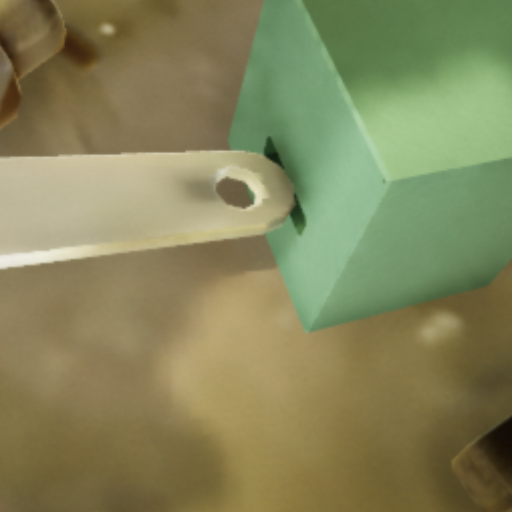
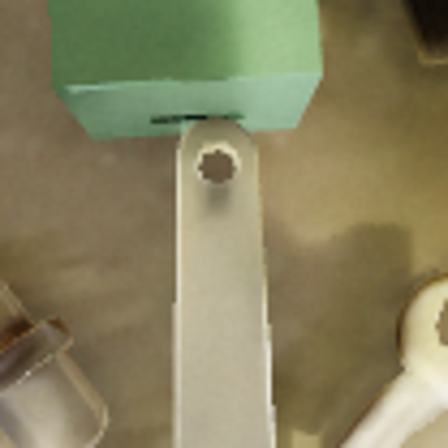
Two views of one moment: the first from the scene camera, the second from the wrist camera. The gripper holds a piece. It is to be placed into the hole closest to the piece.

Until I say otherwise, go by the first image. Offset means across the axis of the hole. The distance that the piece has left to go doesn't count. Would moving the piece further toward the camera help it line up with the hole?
No
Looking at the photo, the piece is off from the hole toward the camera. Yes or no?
Yes
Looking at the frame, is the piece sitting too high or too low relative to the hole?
Too low
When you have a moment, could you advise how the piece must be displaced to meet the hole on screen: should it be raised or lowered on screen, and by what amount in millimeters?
Raised, 0.7 mm
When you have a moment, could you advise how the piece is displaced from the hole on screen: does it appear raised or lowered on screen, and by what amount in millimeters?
Lowered, 0.7 mm
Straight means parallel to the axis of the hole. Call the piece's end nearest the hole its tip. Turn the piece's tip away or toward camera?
toward
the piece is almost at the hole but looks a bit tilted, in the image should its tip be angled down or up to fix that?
its tip should be angled up.
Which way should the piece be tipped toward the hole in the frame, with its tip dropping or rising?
rising
